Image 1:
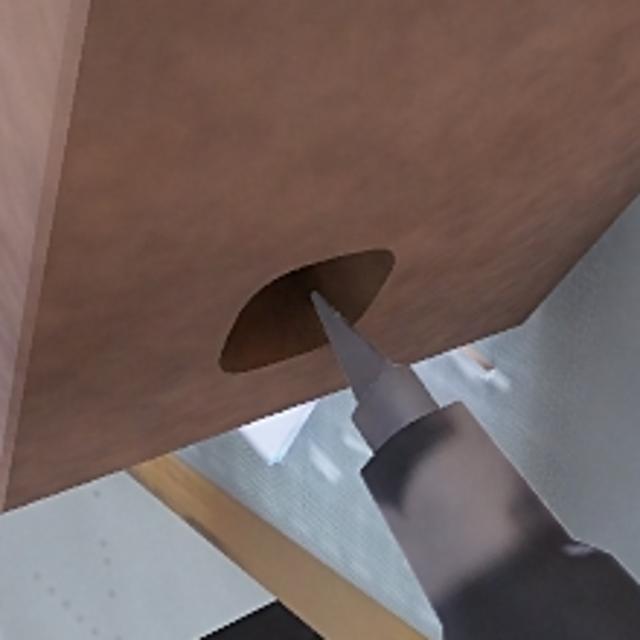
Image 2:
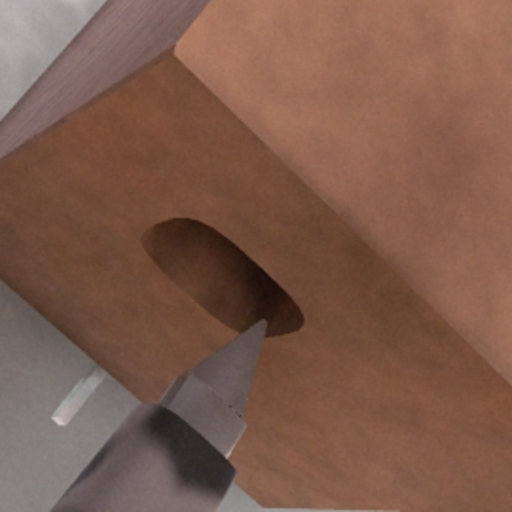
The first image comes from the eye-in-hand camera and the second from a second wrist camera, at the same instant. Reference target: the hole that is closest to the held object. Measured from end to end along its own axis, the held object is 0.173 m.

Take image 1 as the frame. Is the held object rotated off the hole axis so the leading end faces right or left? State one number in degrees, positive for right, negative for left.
-1

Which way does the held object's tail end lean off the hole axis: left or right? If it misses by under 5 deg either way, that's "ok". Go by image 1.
ok

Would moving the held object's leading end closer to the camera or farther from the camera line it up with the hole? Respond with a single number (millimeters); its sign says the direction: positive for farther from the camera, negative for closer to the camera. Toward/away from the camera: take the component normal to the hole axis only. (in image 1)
+6

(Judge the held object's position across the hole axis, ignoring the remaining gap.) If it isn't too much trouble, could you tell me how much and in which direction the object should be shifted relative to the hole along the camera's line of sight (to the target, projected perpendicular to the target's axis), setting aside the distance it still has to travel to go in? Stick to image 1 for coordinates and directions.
6 mm away from the camera

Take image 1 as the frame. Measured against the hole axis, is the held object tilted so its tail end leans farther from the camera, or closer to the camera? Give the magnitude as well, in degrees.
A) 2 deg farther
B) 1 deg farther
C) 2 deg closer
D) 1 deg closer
A

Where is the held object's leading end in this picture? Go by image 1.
(313, 293)

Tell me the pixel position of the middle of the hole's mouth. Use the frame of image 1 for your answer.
(308, 313)

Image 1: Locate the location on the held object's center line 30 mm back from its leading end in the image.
(495, 564)

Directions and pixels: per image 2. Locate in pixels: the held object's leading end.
(264, 320)

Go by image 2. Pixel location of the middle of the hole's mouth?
(220, 280)

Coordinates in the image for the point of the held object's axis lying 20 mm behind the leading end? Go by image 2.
(163, 473)

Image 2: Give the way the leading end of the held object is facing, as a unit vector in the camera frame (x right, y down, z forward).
[0.52, -0.68, 0.51]

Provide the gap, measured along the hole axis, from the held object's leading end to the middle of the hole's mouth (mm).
1 mm

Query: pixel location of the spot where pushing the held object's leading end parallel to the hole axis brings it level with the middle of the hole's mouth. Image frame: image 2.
(269, 313)

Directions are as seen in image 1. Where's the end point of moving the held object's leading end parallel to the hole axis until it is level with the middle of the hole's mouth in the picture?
(306, 283)

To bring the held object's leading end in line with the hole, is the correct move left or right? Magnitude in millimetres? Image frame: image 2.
left, 6 mm

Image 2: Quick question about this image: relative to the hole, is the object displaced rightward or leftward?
It's displaced rightward.

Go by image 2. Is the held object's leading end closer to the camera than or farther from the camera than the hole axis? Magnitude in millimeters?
0 mm
